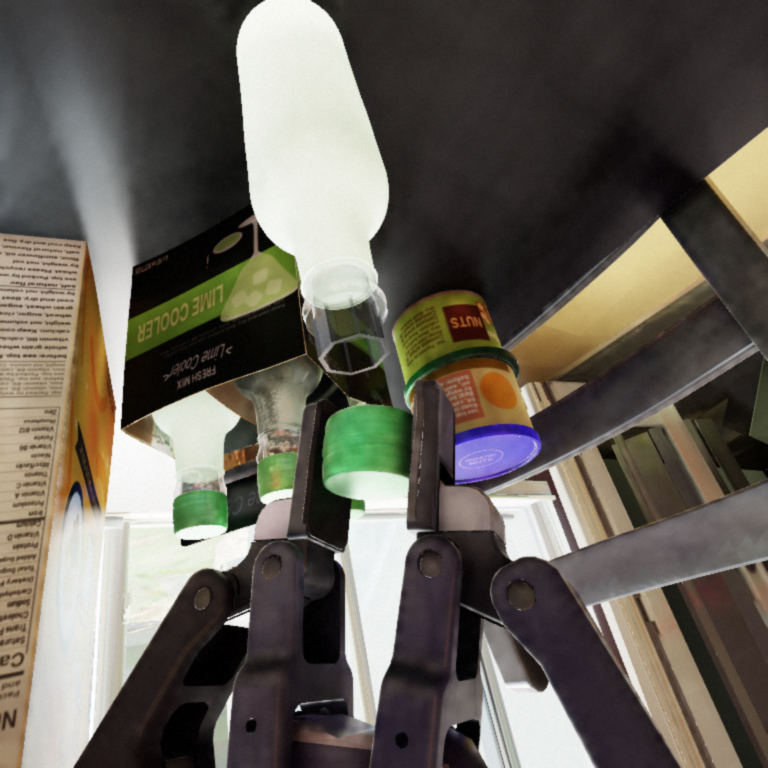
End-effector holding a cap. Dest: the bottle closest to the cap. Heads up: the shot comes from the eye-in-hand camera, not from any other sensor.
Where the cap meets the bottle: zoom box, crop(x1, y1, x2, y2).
crop(240, 290, 470, 520)
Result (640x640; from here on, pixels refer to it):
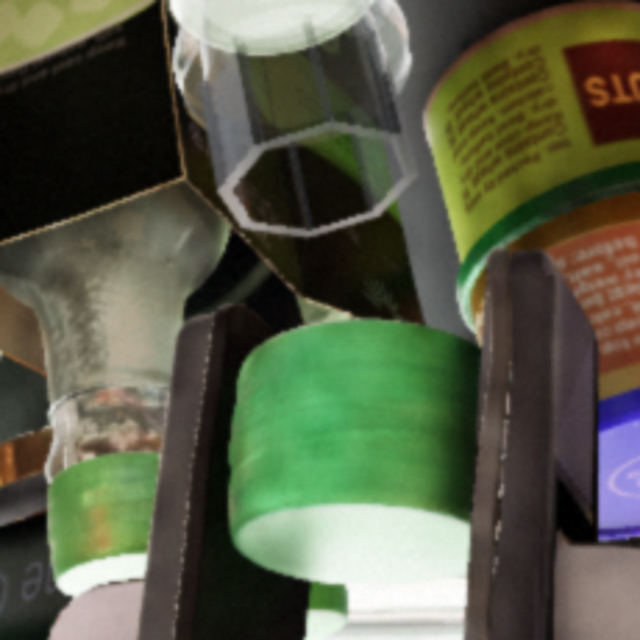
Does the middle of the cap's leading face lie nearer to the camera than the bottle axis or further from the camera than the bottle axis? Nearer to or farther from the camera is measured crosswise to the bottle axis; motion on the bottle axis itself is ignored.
Further
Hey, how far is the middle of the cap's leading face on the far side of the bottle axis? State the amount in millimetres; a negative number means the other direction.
1
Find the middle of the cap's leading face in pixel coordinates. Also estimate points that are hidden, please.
[372, 374]
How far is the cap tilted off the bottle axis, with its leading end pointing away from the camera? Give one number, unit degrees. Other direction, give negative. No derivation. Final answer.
1
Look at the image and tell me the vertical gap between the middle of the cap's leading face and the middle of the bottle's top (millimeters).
22
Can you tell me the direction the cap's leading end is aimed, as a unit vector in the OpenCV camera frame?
[0.02, -0.87, 0.50]
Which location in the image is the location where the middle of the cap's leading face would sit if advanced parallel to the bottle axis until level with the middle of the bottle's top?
[331, 186]
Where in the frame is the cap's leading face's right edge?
[505, 372]
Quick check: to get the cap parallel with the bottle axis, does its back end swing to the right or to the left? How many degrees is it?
13° right
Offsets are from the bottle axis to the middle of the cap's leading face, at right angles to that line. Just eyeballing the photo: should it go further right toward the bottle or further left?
It should go further left.
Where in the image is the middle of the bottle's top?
[319, 183]
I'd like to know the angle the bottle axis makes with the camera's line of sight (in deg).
57
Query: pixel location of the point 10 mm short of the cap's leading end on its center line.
[369, 471]
